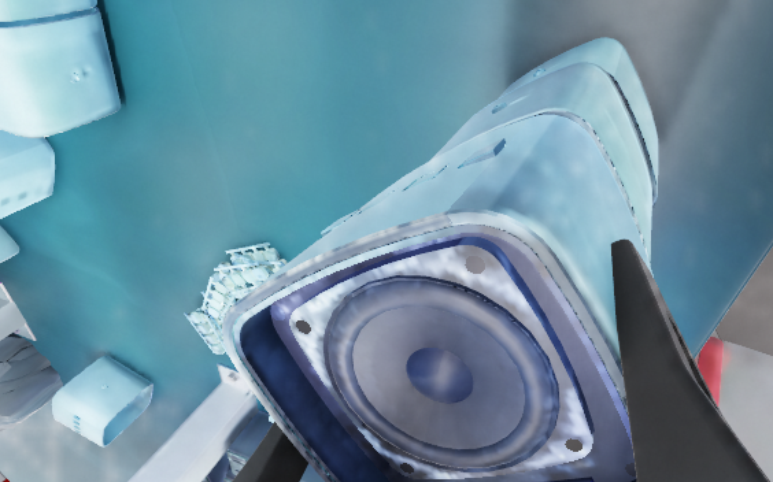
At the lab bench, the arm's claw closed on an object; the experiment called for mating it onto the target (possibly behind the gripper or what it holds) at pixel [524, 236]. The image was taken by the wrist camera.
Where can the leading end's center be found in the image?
(509, 266)
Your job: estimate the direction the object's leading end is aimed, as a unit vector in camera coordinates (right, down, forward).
[0.29, -0.50, 0.81]
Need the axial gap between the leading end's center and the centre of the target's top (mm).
32 mm
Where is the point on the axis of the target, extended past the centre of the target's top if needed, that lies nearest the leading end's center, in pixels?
(502, 287)
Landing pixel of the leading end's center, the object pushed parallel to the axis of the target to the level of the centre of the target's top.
(530, 216)
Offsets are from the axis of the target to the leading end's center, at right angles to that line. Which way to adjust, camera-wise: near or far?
Far.
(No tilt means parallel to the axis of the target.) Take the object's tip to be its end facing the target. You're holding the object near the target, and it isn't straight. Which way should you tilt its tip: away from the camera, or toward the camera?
toward
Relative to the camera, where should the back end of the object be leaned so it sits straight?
Away from the camera
